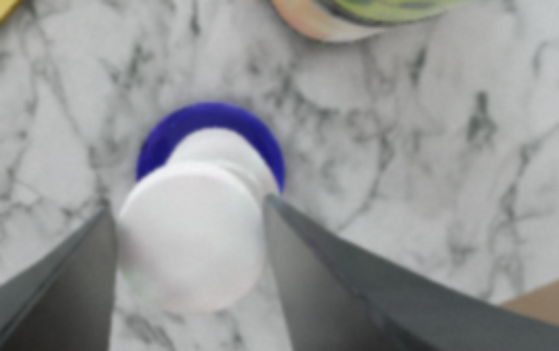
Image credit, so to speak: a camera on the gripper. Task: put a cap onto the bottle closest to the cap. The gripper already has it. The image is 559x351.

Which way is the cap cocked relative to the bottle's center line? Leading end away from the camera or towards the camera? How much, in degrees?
4 deg towards
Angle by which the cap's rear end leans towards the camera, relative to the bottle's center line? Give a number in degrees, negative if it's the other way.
-4
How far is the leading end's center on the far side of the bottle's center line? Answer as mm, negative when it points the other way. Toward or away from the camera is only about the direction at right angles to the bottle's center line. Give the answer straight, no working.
-1.3
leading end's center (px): x=190, y=230
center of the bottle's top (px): x=215, y=220
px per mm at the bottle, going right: 2.7
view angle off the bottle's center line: 17 deg
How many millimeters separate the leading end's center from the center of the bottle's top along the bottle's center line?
Can't tell exactly from this far: probably 14 to 31 mm. A closer look would settle it.
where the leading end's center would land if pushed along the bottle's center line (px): x=192, y=216
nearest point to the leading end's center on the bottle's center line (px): x=216, y=235
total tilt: 5 deg
